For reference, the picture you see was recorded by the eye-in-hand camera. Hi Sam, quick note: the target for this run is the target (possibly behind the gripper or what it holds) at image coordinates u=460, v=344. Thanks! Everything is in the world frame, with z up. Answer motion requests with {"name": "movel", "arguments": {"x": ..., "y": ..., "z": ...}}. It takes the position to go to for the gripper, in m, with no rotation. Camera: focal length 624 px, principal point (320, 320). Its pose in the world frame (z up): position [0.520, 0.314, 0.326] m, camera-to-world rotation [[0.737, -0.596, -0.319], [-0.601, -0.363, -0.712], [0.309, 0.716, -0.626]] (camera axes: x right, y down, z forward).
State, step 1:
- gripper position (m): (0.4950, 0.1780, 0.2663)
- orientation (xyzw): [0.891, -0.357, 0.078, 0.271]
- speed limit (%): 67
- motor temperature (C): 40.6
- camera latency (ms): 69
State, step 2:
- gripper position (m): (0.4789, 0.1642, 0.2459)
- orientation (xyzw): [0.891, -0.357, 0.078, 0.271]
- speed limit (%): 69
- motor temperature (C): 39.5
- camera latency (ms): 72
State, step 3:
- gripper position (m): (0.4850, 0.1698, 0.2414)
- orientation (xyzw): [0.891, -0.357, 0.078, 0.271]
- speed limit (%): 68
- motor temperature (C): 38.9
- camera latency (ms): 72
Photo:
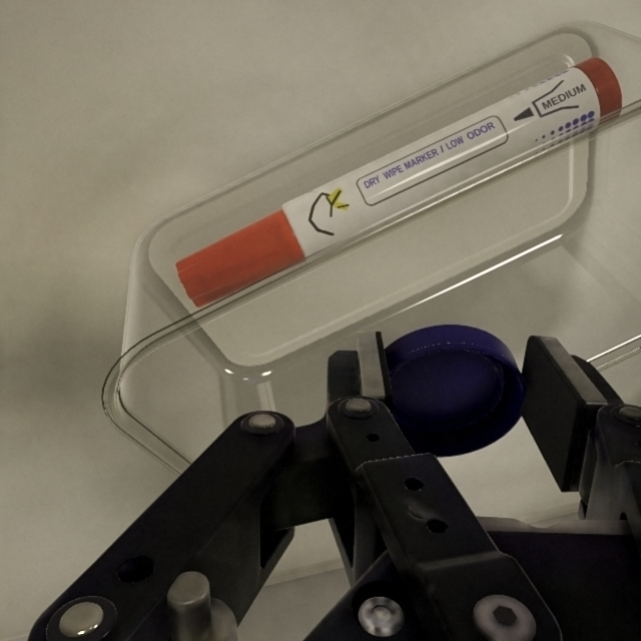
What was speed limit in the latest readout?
68%
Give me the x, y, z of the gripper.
(0.4850, 0.1698, 0.2414)
